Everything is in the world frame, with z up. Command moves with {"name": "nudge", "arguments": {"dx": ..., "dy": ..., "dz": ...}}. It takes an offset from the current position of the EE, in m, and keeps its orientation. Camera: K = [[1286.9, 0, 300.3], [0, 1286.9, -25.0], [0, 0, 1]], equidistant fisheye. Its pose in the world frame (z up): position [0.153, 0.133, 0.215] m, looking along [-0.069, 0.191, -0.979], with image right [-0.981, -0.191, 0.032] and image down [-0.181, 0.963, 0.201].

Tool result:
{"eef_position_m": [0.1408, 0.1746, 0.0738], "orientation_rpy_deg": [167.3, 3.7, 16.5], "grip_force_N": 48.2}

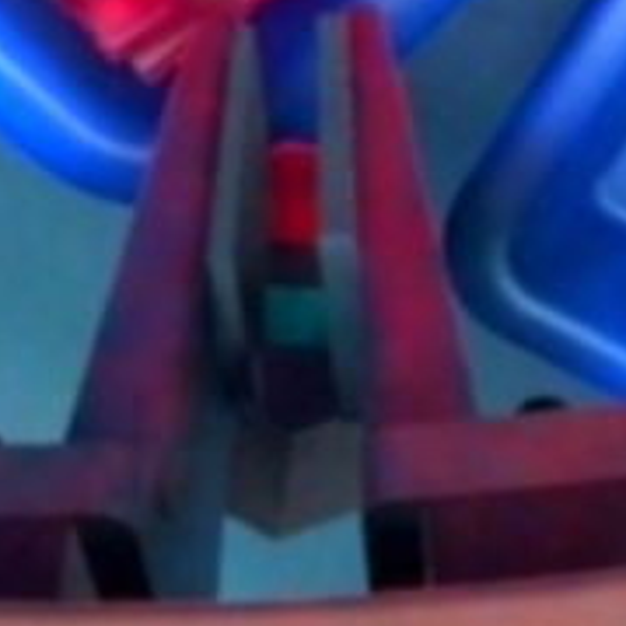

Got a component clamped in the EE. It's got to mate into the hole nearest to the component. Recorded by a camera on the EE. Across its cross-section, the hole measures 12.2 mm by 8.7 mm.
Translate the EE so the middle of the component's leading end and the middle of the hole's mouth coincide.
{"name": "nudge", "arguments": {"dx": -0.0015, "dy": 0.0095, "dz": 0.0025}}
